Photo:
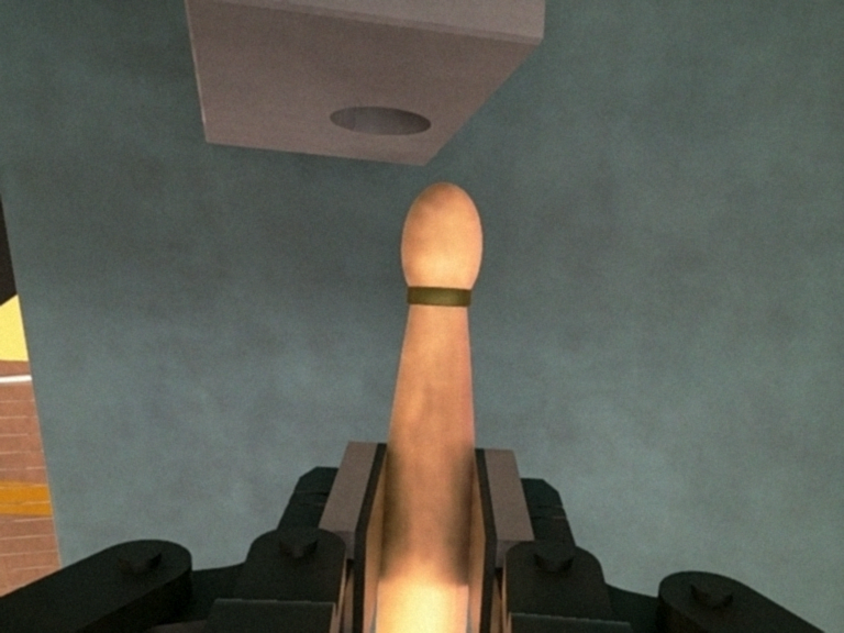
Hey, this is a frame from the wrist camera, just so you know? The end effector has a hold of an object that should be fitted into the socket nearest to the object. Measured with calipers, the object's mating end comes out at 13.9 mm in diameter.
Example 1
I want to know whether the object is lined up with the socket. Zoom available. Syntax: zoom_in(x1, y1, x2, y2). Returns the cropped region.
zoom_in(180, 50, 690, 560)
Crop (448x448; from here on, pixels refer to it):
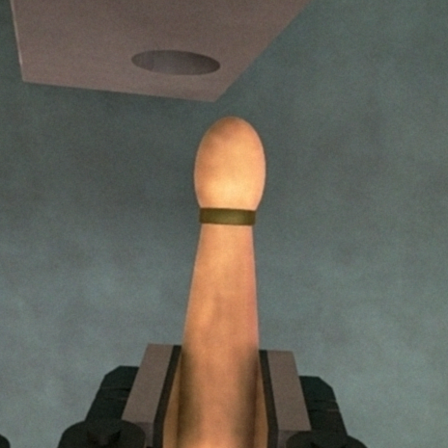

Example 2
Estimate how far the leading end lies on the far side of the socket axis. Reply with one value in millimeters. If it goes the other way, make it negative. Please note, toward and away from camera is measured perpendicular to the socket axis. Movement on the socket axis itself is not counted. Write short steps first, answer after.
Leading end at (232, 117), socket at (175, 63)
Gap along the axis ≈ 8.0 mm
Pushed straight in, it lands at (235, 76)
Its miss has a component of 9.4 px to the far side
Scale that way ≈ 1.41 px/mm
Offset = 9.4 / 1.41 = 6.7 mm
Answer: 6.7

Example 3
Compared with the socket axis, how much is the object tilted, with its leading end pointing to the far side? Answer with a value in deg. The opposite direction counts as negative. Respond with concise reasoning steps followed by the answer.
If it were straight, the object would be seen about 78° from end-on
It's seen about 82° from end-on
Its back end leans 82 - 78 = 4° to the far side, so its leading end points to the near side
Answer: -4
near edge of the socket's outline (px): (174, 50)
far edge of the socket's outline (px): (176, 75)
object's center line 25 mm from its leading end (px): (225, 245)
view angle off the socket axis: 74°
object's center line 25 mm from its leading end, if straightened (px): (225, 245)
